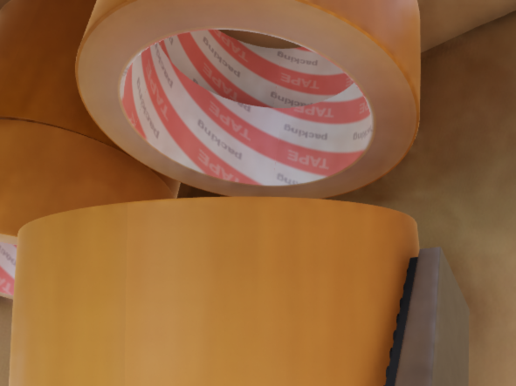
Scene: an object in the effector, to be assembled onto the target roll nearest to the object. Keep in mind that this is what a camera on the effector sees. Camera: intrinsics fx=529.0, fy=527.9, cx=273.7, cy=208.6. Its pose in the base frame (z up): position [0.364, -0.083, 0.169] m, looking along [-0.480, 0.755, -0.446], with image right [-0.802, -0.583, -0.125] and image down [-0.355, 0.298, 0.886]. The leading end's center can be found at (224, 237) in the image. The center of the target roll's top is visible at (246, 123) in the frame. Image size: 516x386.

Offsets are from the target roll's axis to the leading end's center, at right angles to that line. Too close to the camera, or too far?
Too close.
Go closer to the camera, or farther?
Farther.
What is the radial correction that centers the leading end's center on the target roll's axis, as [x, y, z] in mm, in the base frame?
[-0.9, 1.2, 0.0]
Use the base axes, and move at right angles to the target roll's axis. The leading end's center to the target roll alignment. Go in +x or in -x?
-x
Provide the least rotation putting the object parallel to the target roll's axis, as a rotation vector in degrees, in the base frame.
[7, 16, 0]
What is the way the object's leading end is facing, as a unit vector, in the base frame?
[0.28, -0.12, -0.95]
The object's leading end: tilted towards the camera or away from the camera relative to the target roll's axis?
towards
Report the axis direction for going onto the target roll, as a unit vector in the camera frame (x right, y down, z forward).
[0.13, -0.89, 0.45]
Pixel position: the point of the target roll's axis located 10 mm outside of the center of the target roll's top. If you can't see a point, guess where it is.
(241, 151)
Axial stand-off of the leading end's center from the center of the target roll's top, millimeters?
38.8 mm
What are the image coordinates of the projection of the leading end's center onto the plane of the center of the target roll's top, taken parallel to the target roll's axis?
(246, 120)
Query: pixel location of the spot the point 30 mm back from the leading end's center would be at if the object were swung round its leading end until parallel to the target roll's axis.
(204, 349)
